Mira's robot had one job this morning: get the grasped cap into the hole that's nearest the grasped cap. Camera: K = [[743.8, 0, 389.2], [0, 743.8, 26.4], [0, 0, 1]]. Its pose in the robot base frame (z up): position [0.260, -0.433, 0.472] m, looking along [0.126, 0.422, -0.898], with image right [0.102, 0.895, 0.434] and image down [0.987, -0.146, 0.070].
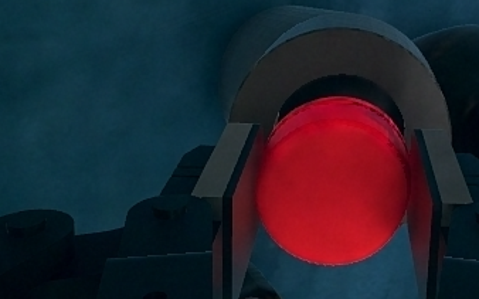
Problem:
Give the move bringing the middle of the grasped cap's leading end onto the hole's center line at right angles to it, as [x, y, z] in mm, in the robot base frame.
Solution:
[-0.2, 0.1, 0.1]

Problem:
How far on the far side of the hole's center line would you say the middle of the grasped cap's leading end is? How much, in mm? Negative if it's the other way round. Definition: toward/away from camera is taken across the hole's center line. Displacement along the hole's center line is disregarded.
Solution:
0.3

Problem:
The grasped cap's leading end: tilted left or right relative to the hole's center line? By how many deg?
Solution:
left, 2 deg

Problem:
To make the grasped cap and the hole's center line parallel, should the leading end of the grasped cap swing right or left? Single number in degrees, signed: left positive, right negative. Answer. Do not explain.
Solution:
-2

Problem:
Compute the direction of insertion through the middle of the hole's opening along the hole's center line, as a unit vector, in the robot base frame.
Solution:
[0.00, 0.41, -0.91]

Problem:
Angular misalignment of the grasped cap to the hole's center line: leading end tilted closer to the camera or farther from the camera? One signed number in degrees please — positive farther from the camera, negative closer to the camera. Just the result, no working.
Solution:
-2

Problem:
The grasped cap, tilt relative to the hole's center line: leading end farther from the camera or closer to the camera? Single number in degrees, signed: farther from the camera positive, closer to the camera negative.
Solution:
-2

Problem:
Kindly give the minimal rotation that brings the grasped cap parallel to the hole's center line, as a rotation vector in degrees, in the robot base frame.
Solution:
[1, -2, -1]

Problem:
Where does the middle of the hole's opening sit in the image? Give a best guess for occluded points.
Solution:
(339,138)

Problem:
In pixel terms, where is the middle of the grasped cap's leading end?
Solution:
(336,166)

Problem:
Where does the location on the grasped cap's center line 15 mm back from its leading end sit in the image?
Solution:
(335,193)

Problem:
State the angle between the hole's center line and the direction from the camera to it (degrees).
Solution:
16 deg

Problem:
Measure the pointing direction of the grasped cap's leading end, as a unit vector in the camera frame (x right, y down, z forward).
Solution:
[-0.06, -0.16, 0.98]

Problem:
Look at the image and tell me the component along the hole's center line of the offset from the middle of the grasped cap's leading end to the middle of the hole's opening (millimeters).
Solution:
21.3 mm

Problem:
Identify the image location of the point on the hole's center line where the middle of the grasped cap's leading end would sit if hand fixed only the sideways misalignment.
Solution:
(336,165)

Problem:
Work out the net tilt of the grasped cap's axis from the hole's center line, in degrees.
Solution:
3 deg
